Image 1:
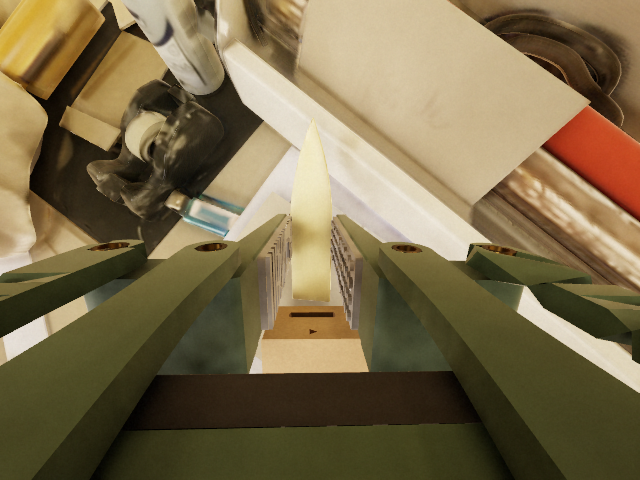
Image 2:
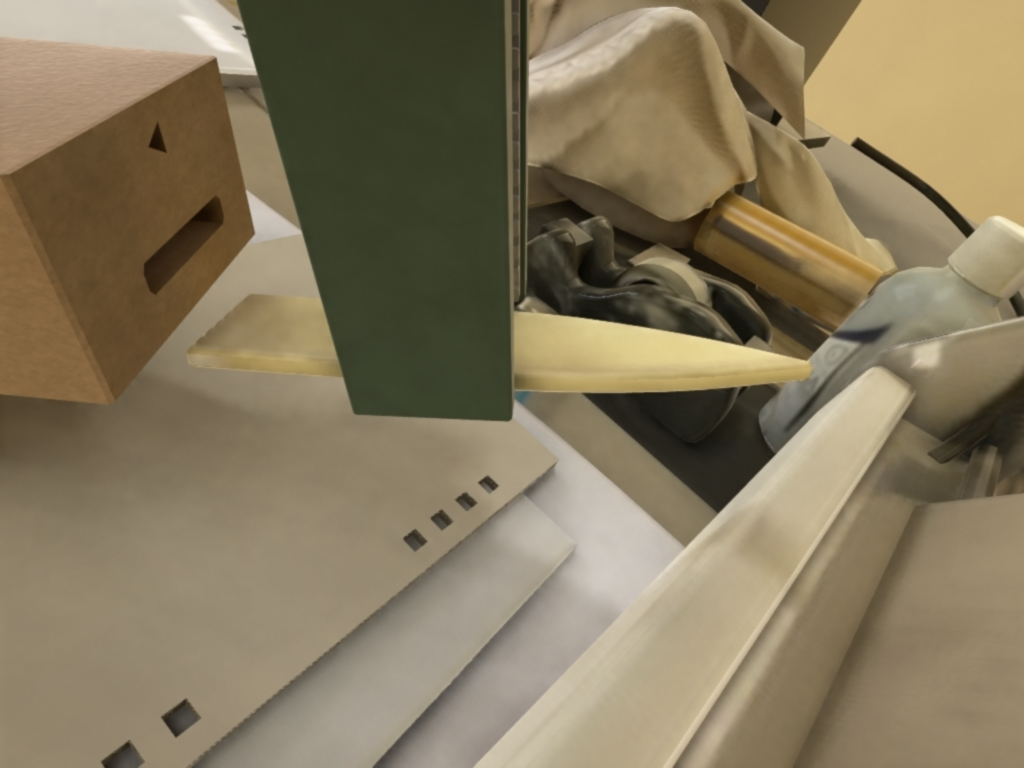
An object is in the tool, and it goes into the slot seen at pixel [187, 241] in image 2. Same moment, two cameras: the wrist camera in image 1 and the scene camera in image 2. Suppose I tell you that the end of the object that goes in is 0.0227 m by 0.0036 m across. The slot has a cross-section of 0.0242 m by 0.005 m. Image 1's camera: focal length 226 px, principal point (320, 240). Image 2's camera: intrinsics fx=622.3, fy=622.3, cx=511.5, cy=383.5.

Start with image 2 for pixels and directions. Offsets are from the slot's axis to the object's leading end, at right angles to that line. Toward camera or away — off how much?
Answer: 9.8 mm away from the camera.
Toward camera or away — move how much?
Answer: 9.8 mm toward the camera.
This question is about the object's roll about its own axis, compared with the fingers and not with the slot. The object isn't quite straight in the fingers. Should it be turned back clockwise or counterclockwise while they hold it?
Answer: It should be turned back counterclockwise, 9.6 degrees.
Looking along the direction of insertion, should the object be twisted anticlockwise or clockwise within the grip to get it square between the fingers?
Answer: anticlockwise
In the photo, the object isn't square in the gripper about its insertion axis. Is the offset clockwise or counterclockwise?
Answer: Clockwise
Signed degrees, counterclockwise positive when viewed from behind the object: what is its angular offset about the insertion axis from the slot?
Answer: -9.1
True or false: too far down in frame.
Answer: True
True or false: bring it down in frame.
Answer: False
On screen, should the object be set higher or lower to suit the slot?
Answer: higher
